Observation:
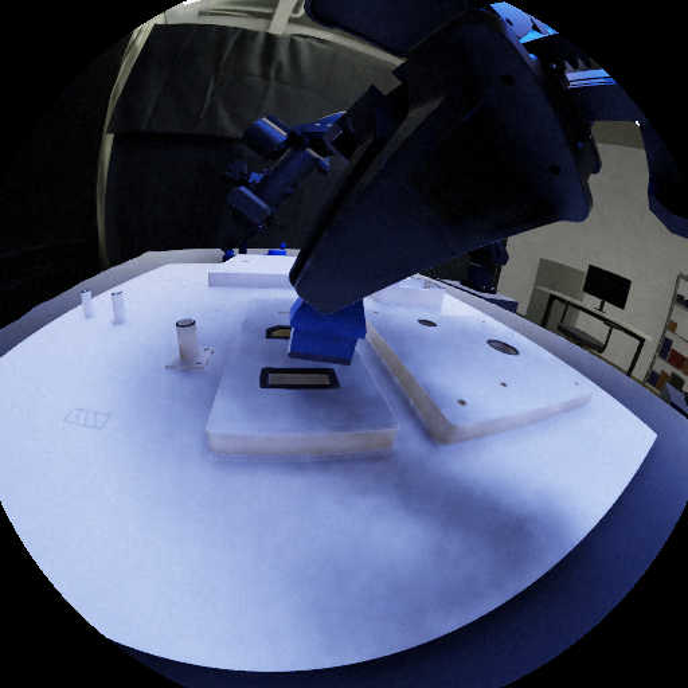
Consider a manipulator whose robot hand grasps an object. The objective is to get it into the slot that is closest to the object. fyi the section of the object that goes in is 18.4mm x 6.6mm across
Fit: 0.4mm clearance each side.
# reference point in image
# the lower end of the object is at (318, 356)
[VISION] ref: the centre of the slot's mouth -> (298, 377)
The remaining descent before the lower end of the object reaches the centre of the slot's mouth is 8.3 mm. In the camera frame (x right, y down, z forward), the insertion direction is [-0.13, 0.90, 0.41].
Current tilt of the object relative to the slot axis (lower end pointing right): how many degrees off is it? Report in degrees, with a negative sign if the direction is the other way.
-7
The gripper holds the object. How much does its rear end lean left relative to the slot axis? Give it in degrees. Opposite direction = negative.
-7
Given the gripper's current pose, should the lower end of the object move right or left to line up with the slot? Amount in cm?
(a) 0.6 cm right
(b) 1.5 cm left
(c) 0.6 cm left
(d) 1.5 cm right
c
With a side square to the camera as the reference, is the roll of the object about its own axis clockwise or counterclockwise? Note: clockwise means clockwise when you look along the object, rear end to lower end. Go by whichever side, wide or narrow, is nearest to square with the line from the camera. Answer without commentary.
Counterclockwise
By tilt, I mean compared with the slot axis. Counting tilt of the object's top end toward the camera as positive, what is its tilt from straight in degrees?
-3°
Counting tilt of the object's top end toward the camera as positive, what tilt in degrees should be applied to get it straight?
3°
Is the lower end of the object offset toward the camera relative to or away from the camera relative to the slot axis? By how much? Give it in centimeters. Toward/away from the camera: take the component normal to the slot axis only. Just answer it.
Toward, 0.1 cm
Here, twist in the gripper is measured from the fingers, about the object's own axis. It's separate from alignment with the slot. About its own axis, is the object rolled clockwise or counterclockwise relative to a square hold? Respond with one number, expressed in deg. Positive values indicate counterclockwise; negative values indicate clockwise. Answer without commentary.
-6
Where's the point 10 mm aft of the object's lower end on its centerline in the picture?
(326, 325)
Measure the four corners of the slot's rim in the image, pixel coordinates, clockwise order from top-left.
(268, 371), (327, 371), (331, 384), (267, 384)
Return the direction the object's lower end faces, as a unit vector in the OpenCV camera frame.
[-0.25, 0.91, 0.34]
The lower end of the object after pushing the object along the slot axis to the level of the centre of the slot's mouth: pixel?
(316, 380)
